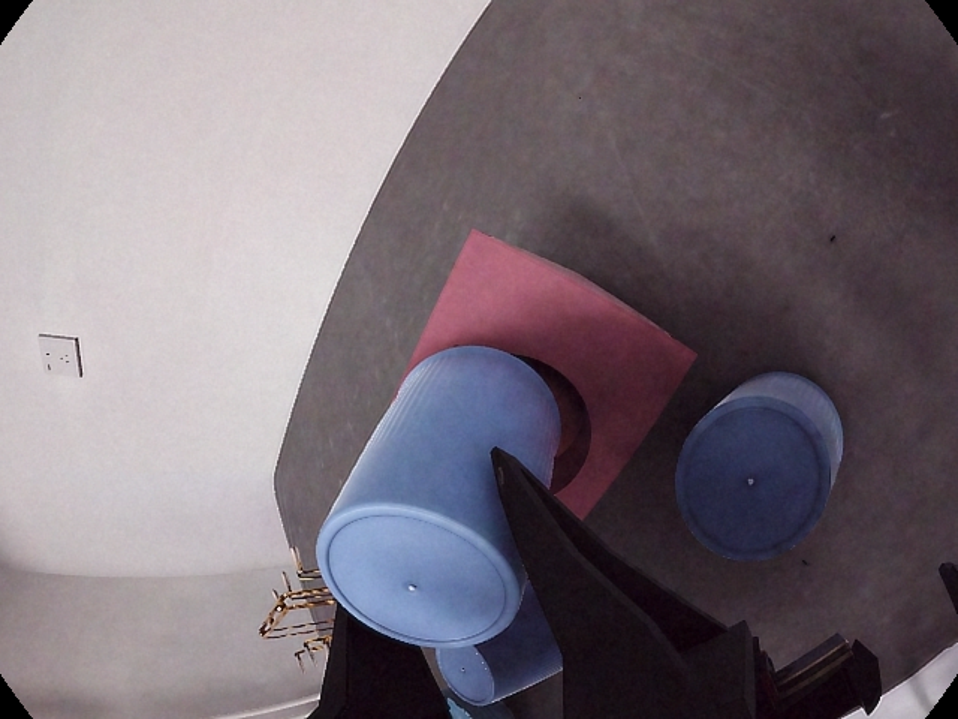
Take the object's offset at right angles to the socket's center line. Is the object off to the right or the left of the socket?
It's off to the left.
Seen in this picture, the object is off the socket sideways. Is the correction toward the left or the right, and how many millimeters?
Toward the right, 15.9 mm
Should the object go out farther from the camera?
Yes
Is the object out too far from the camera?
No
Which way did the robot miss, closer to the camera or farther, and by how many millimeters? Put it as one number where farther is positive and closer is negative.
-1.4 mm
